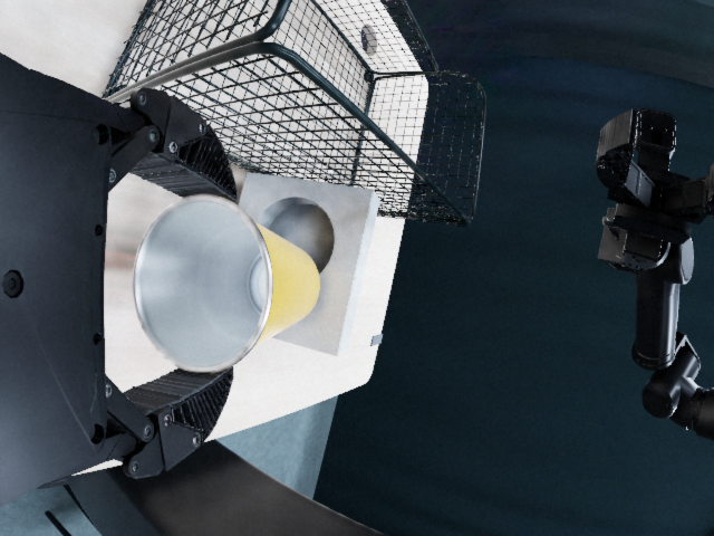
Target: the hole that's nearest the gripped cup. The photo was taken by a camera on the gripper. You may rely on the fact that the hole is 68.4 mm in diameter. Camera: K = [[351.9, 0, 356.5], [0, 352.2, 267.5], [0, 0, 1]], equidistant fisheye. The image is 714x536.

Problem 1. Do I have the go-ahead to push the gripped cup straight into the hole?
Not yet. Move the gripped cup 33.7 mm toward the top of the picture. Then guide it straight in.
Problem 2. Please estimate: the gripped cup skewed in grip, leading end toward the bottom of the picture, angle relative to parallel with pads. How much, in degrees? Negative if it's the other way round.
0.0
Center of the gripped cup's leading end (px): (282, 284)
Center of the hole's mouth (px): (291, 240)
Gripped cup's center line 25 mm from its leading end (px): (268, 284)
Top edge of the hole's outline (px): (298, 197)
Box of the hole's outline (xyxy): [251, 197, 334, 285]
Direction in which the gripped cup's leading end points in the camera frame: [0.20, 0.05, 0.98]
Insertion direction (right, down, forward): [0.19, 0.05, 0.98]
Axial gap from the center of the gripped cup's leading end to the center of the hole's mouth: 2.7 mm
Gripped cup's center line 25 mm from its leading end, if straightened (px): (268, 284)
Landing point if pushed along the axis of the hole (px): (284, 284)
